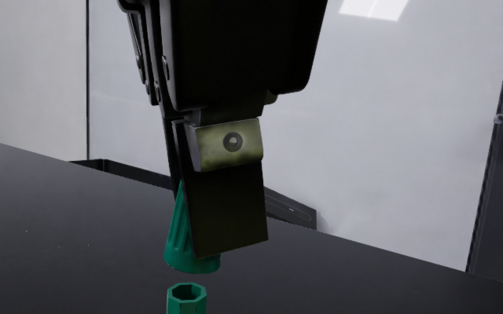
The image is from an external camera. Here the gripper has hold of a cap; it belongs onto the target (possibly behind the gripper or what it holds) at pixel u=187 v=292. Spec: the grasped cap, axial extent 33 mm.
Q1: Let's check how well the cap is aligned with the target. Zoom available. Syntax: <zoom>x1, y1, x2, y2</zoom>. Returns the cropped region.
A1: <zoom>140, 204, 250, 314</zoom>
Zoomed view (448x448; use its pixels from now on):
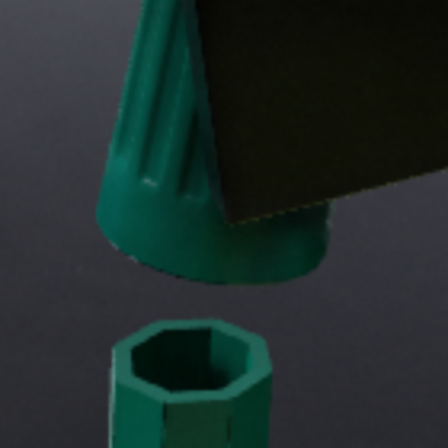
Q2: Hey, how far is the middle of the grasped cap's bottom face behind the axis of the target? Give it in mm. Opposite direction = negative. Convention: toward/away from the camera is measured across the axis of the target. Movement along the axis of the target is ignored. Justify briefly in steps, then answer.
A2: Bottom at (214, 230), target at (192, 358)
Gap along the axis ≈ 14.2 mm
Pushed straight on, it lands at (205, 404)
Its miss has a component of 45.9 px toward the viewer
Scale that way ≈ 7.01 px/mm
Offset = 45.9 / 7.01 = 6.5 mm
Final answer: -6.5
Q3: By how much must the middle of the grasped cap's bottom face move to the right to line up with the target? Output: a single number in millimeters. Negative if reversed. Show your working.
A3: Bottom at (214, 230), target at (192, 358)
Gap along the axis ≈ 14.2 mm
Pushed straight on, it lands at (205, 404)
Its miss has a component of 15.7 px to the right
Scale that way ≈ 13.06 px/mm
Offset = 15.7 / 13.06 = 1.2 mm
Final answer: -1.2
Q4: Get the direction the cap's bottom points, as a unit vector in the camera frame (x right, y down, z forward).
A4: [-0.20, 0.96, 0.18]
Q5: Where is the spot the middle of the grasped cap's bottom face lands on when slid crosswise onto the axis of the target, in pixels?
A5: (199, 192)
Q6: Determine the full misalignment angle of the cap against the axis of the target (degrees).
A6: 8
